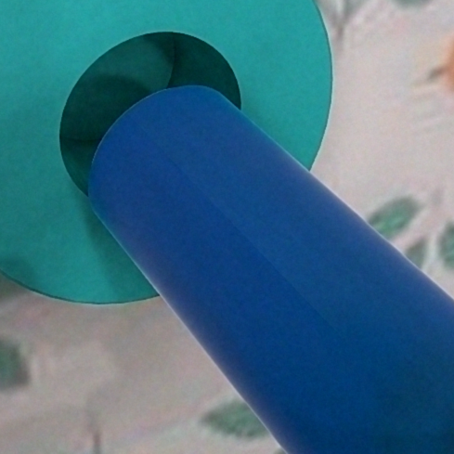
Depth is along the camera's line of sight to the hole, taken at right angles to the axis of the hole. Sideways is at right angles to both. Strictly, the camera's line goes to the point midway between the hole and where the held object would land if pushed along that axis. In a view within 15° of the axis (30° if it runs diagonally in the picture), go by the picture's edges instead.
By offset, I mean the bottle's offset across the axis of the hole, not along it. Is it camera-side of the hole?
No.
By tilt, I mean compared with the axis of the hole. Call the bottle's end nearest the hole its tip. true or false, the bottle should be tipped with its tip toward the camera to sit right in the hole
false
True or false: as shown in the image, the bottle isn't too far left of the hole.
False
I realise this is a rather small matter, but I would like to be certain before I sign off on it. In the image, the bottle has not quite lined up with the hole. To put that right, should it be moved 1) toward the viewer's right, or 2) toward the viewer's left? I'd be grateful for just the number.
1
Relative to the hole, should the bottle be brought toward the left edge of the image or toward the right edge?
It should be brought toward the right edge.
